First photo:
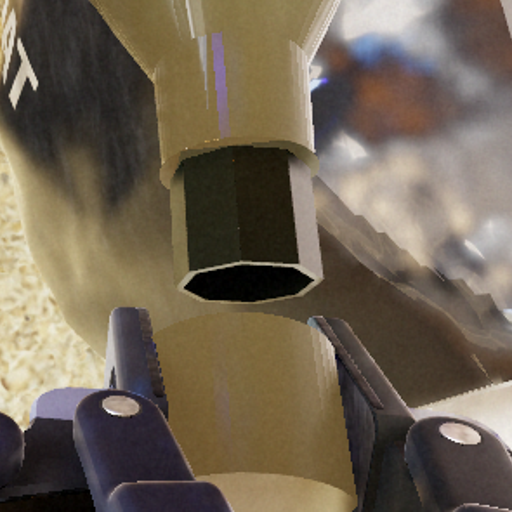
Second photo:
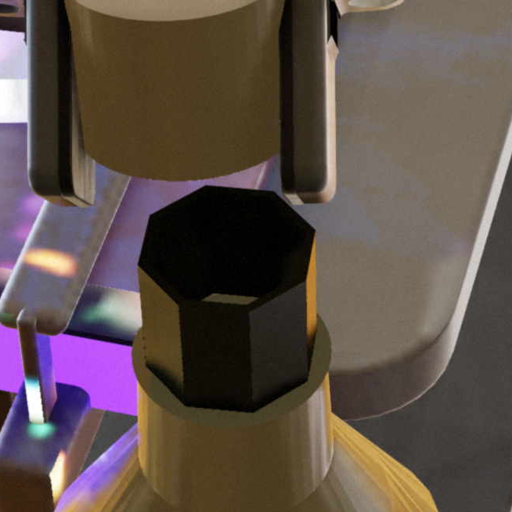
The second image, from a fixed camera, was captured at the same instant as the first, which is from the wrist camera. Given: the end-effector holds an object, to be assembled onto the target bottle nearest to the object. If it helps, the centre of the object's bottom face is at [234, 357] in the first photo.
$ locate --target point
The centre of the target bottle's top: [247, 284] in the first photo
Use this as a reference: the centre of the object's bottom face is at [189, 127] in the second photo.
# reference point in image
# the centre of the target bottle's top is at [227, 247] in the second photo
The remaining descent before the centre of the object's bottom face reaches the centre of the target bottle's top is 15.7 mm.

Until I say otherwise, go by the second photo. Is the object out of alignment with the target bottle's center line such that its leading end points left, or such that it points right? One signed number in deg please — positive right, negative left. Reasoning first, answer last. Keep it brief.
Leading end at [189, 127]
20 mm back along its center line: [178, 3]
If it were straight, that would be at [183, 22]
The difference has a component of 3.9 px left
At about 7.18 px/mm, that's 3.9 / 7.18 = 0.5 mm
Its back end leans asin(0.5 / 20) = 1° that way, so its leading end points right
=> 1
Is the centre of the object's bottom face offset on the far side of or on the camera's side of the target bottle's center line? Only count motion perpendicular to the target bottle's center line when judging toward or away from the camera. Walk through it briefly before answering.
The second photo: leading end at [189, 127], target bottle at [227, 247]
The first photo: leading end at [234, 357], target bottle at [247, 284]
Let g be the gap along the axis, d the offset away from the second photo's camera, and s the offset to the right in the second photo
s ≈ -4.6 mm
In the second photo it looks 17.6 mm out along the axis: 0.69 g + 0.72 d + 0.01 s = 17.6
In the first photo it looks 12.0 mm out along the axis: 0.95 g - 0.29 d + 0.04 s = 12.0
Solving: g = 15.7 mm, d = 9.5 mm
=> far side
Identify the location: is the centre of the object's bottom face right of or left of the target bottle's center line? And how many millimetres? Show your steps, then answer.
Leading end at [189, 127], target bottle at [227, 247]
Gap along the axis ≈ 15.7 mm
Pushed straight on, it lands at [194, 204]
Its miss has a component of 31.3 px left
Scale that way ≈ 6.8 px/mm
Offset = 31.3 / 6.8 = 4.6 mm
=> left, 4.6 mm
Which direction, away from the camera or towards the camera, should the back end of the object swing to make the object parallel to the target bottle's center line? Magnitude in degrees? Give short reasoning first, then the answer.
Leading end at [189, 127]
20 mm back along its center line: [178, 3]
If it were straight, that would be at [183, 22]
The difference has a component of 23.1 px away from the camera
At about 4.74 px/mm, that's 23.1 / 4.74 = 4.9 mm
Its back end leans asin(4.9 / 20) = 14° that way, so its leading end points towards the camera
=> towards, 14°
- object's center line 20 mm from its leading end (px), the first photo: [244, 475]
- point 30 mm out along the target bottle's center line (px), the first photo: [262, 454]
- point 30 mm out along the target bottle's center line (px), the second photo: [220, 97]
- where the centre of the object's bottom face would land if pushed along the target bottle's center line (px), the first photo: [227, 268]
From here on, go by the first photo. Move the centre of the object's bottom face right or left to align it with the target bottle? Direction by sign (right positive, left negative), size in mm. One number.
3.3
